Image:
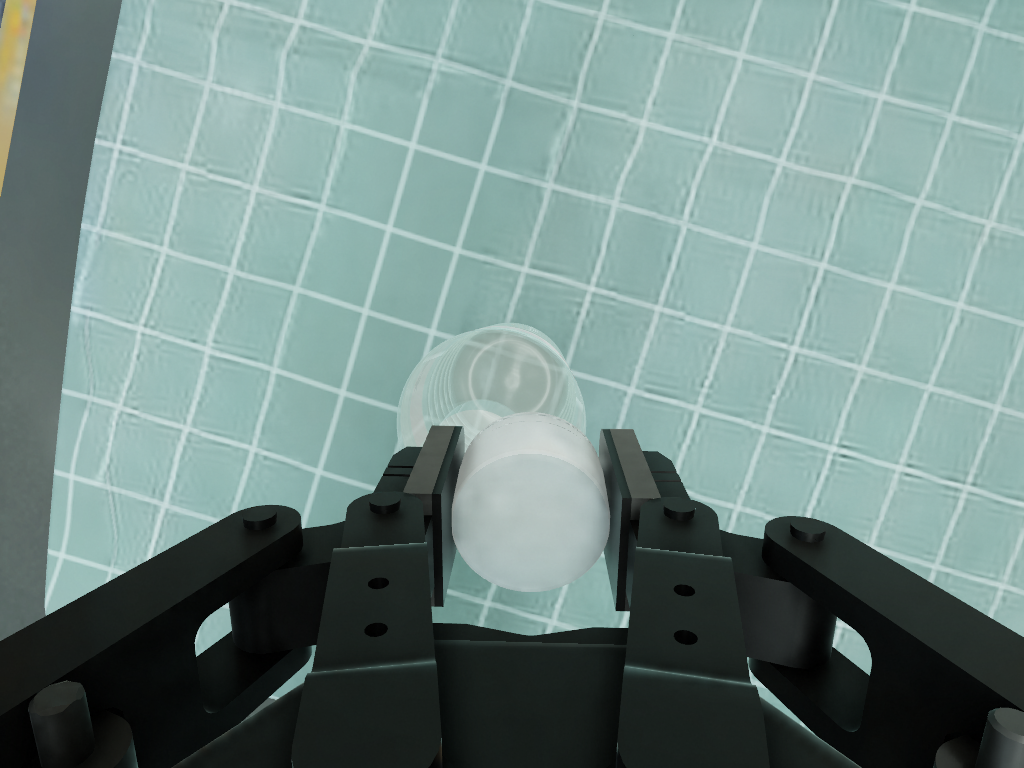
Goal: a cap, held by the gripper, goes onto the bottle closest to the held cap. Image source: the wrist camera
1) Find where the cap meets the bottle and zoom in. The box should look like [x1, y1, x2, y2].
[340, 310, 700, 670]
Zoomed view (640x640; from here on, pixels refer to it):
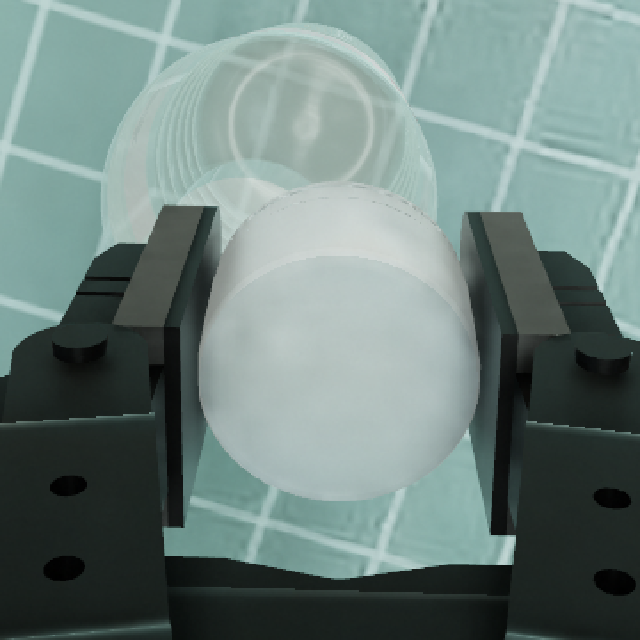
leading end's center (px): (339,297)
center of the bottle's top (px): (240,265)
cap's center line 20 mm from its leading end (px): (338,380)
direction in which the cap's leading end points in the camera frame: [0.03, -0.32, 0.95]
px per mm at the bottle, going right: 6.8

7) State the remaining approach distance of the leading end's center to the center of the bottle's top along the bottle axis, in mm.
Hard to tell when looking along the axis: probably 22 to 42 mm. A look from the side would settle it.
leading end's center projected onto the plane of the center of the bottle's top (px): (342,252)

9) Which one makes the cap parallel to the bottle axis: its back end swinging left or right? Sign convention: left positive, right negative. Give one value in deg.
0

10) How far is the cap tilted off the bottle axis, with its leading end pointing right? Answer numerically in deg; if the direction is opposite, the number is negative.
0

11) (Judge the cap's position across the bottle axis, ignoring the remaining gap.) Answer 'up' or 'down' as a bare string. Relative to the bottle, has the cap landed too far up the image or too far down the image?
up

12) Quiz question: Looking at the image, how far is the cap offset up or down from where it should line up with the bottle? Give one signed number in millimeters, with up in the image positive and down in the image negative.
+2 mm

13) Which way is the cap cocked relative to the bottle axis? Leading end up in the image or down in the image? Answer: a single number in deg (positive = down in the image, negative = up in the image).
-13

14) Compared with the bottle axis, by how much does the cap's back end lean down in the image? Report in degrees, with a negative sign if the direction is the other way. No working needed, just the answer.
+13
